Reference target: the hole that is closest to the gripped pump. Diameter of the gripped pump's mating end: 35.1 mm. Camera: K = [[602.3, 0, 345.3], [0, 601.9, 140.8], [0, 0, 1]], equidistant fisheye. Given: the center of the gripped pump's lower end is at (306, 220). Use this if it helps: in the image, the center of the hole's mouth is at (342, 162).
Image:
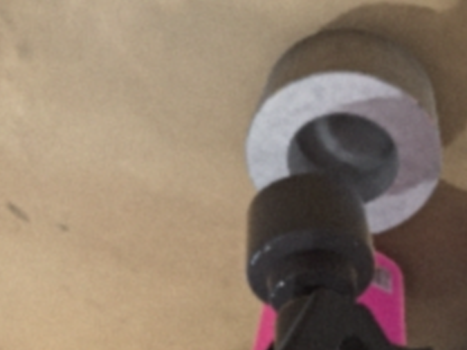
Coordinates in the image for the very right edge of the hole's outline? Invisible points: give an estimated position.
(398, 169)
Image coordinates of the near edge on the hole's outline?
(350, 113)
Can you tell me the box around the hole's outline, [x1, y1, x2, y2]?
[286, 112, 399, 206]
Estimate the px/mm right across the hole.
3.1
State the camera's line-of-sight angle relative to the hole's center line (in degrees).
34 degrees
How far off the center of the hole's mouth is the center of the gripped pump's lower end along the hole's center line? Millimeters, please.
24 mm
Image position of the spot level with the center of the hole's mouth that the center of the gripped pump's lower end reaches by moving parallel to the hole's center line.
(314, 173)
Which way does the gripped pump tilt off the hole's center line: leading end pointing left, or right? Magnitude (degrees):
left, 10 degrees
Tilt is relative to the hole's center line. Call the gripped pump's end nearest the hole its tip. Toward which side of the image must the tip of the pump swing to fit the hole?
Right
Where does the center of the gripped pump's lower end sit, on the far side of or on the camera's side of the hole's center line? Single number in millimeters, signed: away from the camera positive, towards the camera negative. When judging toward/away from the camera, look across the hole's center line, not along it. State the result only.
6
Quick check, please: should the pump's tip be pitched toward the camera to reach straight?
No
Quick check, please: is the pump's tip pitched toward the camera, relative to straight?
Yes
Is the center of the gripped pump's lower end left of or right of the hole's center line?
left
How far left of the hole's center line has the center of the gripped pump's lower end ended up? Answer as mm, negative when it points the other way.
9
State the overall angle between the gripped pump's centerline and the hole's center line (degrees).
10 degrees
